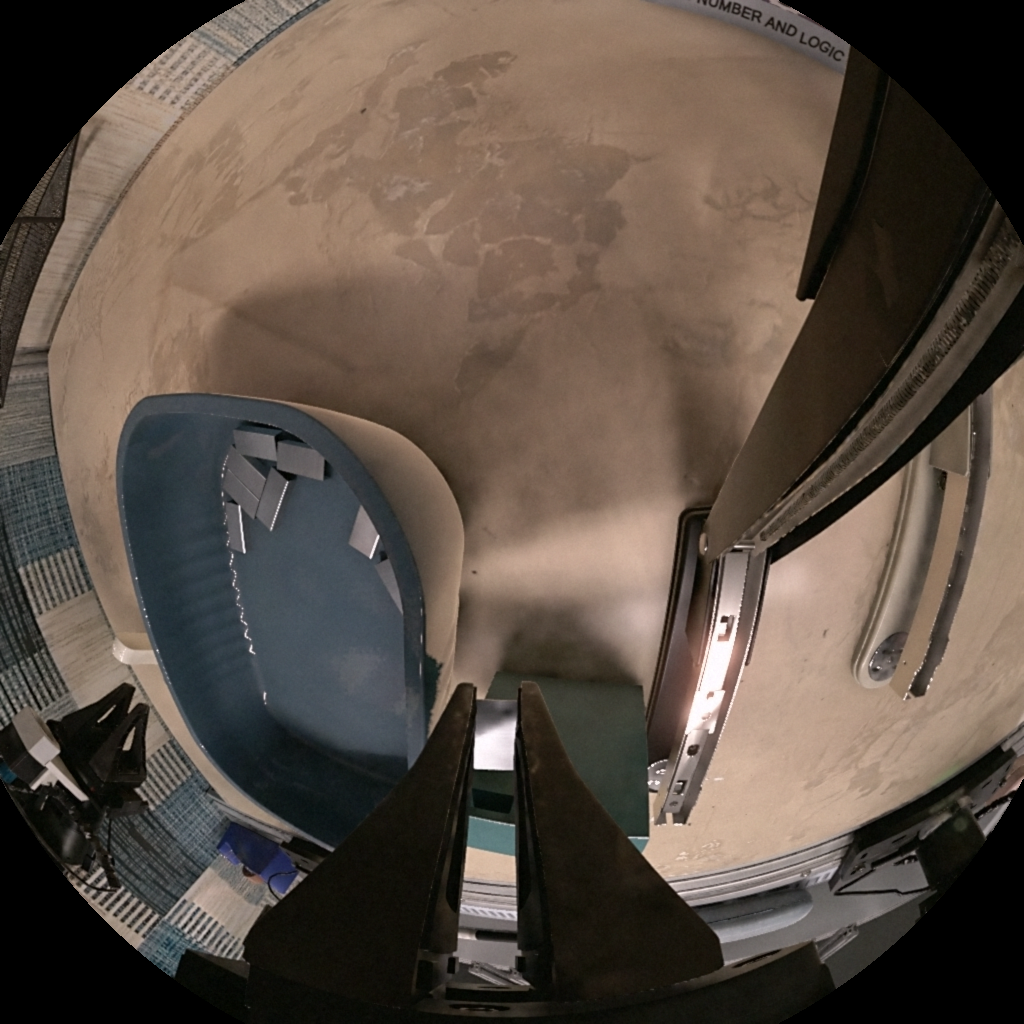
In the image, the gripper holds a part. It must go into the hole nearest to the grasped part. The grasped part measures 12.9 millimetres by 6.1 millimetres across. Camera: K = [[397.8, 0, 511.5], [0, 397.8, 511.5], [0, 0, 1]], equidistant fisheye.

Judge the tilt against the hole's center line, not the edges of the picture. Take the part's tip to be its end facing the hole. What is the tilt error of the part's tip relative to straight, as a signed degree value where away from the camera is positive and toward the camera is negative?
-4.9°
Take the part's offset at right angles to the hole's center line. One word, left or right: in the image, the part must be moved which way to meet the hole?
left
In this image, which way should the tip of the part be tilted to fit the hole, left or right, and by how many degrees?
Right, 3.6 degrees
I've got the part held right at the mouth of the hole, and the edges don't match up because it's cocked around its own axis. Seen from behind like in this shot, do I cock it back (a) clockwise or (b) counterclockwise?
a
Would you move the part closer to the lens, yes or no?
Yes
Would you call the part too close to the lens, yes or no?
No
